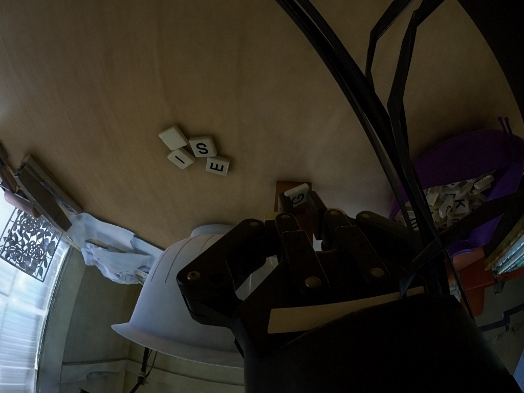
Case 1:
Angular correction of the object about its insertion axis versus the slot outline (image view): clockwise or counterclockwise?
clockwise

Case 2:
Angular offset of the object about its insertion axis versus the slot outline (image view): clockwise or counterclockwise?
counterclockwise

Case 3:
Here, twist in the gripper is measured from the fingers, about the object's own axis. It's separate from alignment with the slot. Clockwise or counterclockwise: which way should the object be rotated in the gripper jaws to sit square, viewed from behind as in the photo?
Clockwise

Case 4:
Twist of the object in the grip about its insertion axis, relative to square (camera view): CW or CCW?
CCW

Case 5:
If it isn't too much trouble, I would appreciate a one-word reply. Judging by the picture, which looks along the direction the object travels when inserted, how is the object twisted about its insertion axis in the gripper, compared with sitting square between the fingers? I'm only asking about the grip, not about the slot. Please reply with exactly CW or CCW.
CCW
